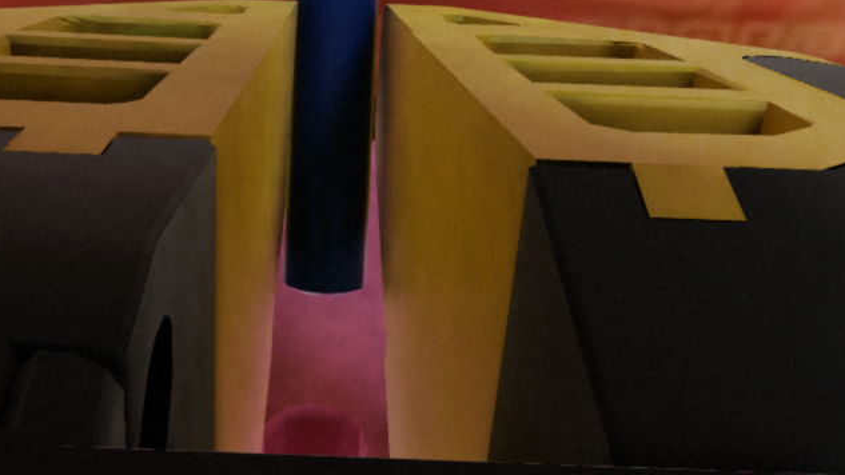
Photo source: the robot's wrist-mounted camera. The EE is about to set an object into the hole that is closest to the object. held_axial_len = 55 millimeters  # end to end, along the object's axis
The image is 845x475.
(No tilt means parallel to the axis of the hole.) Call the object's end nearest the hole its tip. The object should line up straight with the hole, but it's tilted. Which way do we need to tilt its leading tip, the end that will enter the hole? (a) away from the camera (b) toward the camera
a

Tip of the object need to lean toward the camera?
No
